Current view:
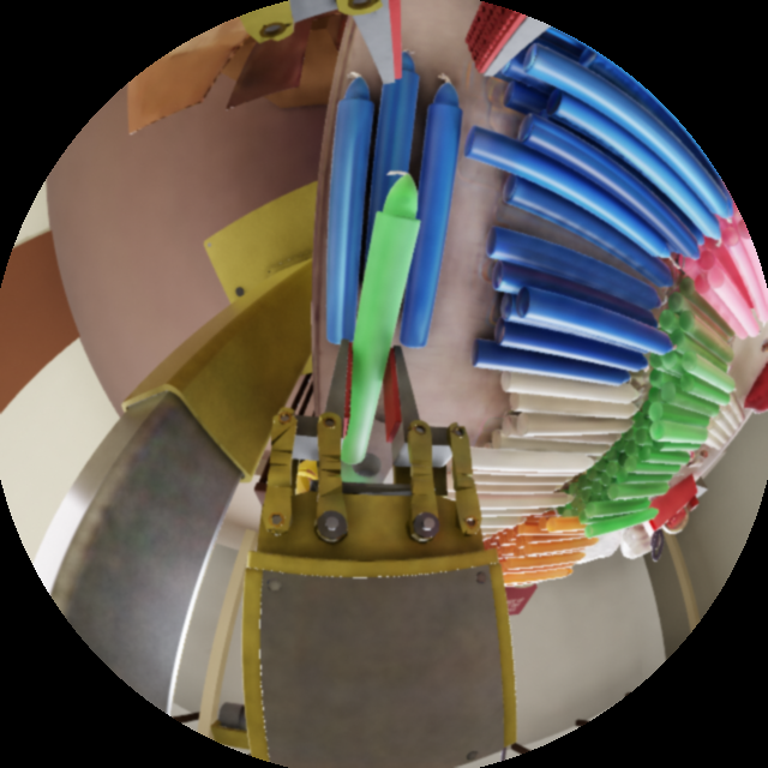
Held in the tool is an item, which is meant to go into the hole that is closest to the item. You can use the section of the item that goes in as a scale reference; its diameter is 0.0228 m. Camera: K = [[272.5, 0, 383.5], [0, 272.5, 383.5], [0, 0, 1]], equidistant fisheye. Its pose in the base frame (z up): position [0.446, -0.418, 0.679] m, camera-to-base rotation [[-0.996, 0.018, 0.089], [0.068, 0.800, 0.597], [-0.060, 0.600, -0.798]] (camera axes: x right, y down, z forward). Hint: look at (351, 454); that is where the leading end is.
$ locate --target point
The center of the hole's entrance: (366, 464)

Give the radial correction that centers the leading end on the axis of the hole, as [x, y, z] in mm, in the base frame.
[-13.3, 2.2, -2.7]
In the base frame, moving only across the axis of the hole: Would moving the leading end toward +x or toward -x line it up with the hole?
-x
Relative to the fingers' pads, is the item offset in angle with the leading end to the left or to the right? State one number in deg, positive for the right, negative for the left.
0
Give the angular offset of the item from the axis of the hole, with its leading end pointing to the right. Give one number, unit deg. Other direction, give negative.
-5
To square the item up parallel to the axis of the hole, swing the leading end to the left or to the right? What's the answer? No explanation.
right
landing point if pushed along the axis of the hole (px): (351, 465)
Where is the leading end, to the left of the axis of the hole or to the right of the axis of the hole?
left
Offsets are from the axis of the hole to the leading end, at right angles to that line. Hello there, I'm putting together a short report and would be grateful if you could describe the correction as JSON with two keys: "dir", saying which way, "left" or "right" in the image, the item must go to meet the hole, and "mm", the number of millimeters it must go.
{"dir": "right", "mm": 13.7}
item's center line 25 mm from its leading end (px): (354, 434)
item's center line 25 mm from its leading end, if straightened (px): (351, 434)
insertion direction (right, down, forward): [-0.10, 0.79, 0.60]
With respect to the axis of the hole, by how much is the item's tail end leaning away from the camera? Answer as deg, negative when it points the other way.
+1
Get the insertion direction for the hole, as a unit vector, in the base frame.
[0.17, 0.99, 0.00]
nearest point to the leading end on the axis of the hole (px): (367, 453)
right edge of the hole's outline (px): (381, 465)
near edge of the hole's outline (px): (366, 477)
